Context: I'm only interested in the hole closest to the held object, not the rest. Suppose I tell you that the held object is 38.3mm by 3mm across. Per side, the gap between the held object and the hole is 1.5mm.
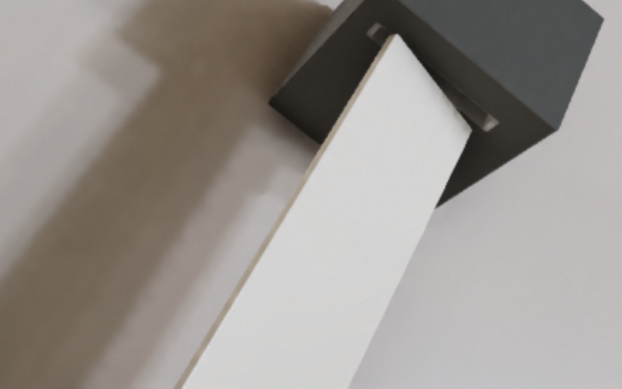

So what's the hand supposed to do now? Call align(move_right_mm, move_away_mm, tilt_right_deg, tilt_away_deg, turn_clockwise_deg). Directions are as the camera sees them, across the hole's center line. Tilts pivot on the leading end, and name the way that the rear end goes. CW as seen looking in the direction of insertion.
align(-0.6, -0.7, -1, -2, -19)
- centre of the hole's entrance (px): [432, 78]
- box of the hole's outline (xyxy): [370, 26, 494, 128]
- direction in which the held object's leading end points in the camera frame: [0.42, -0.68, 0.61]
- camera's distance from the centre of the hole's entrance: 26.6 cm
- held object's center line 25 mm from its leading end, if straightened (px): [398, 143]
